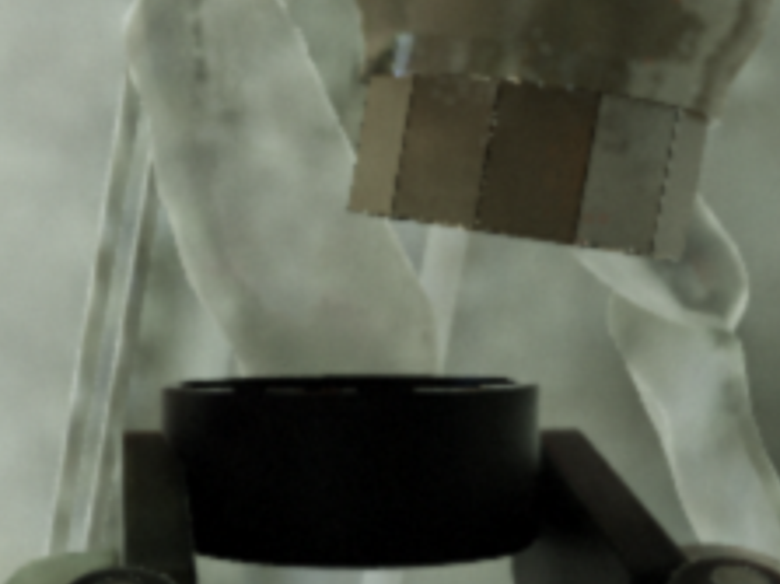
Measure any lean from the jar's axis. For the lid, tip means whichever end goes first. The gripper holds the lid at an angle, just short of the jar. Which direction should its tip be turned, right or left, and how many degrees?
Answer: Right, 11 degrees
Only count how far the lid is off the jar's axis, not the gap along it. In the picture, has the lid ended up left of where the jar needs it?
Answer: Yes
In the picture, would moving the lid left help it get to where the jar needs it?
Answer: No
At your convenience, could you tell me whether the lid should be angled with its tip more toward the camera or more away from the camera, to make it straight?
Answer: Toward
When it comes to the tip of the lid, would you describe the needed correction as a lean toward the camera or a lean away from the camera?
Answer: Toward
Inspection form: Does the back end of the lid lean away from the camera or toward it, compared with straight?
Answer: The back end leans 4° toward the camera.
